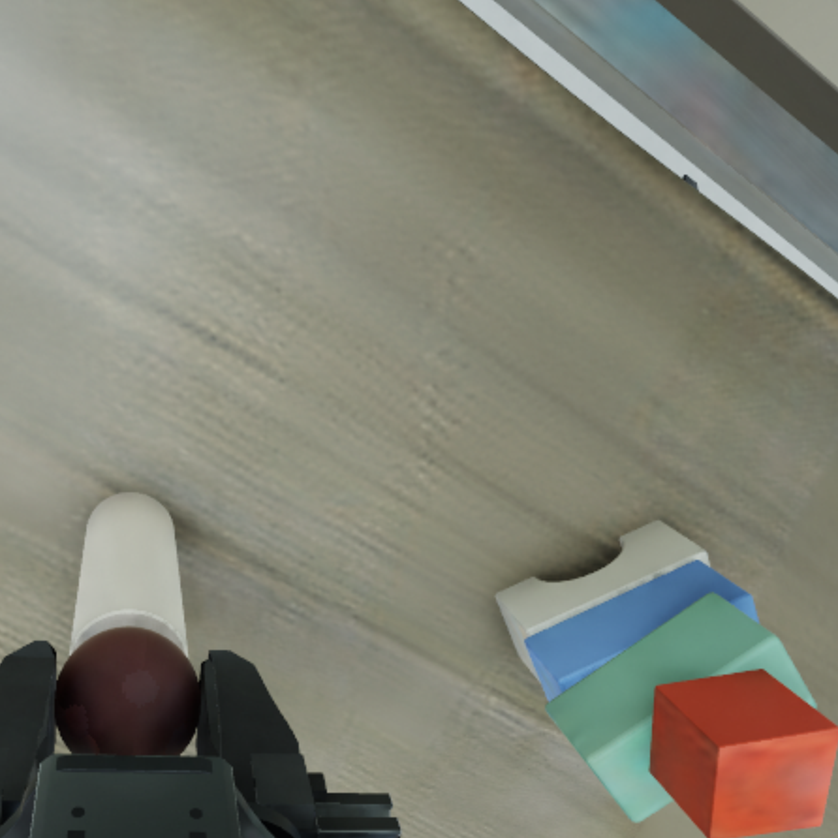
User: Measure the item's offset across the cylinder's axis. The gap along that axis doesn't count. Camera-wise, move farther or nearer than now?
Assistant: Farther
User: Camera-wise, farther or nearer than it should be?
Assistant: Nearer
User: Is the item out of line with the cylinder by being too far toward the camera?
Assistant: Yes
